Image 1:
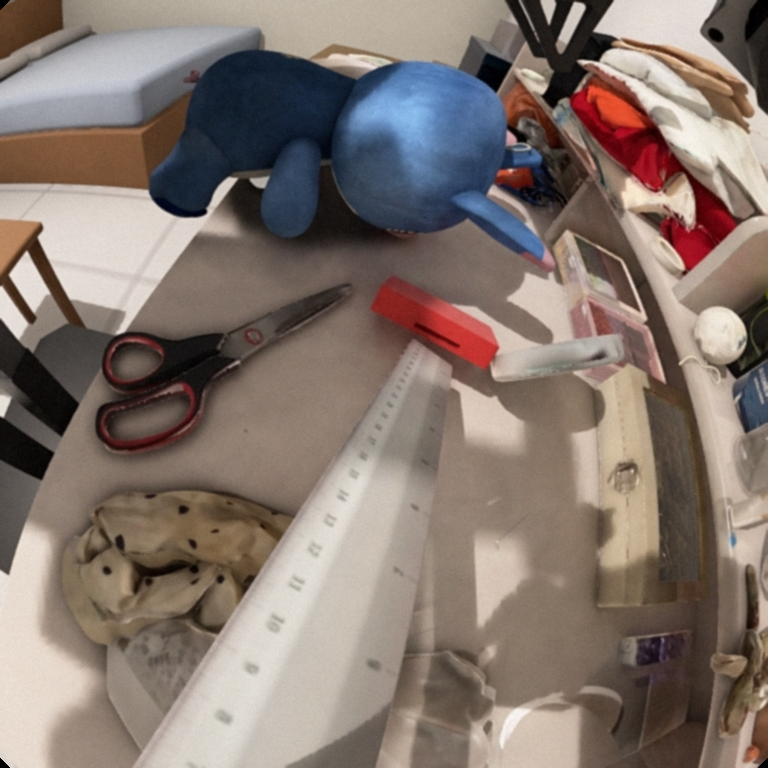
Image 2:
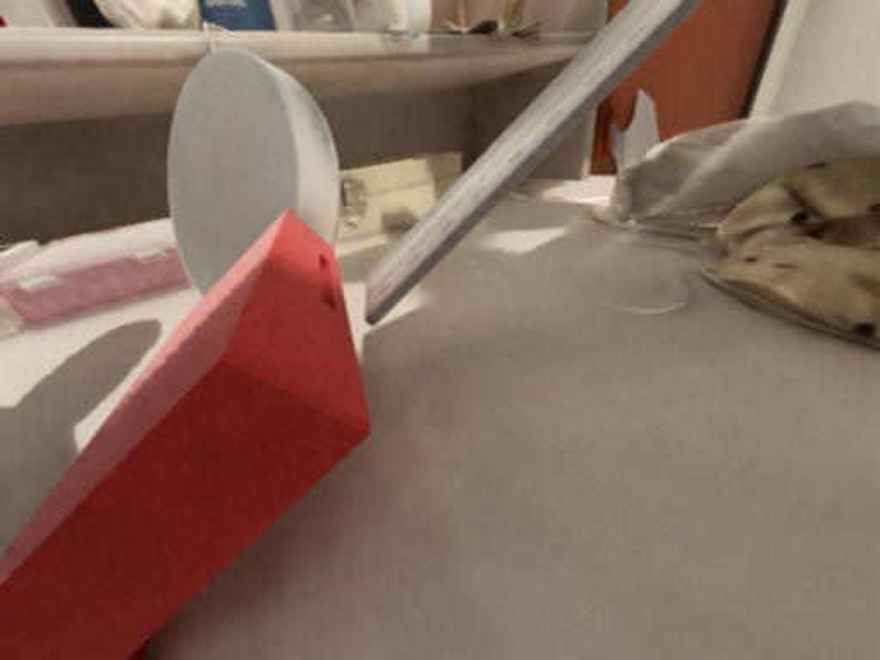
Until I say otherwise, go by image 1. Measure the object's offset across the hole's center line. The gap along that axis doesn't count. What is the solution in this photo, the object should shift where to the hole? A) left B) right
B
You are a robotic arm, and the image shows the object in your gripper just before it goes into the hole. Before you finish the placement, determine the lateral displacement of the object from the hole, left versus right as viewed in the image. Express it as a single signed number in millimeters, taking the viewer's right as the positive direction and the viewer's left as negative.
-2.4 mm
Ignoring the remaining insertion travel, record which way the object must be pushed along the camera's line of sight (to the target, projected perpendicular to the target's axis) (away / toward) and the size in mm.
Toward, 12.0 mm
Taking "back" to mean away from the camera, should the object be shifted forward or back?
forward
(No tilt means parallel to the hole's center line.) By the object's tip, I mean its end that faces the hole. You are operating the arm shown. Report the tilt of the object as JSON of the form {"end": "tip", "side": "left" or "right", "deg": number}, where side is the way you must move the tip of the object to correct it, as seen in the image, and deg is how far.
{"end": "tip", "side": "left", "deg": 3.3}
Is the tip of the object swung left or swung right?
It's swung right.
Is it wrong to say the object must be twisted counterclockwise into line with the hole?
No
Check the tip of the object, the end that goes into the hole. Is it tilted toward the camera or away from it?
Away from it
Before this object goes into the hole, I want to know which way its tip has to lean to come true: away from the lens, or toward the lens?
Toward the lens
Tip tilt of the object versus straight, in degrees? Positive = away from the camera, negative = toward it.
+4.4°
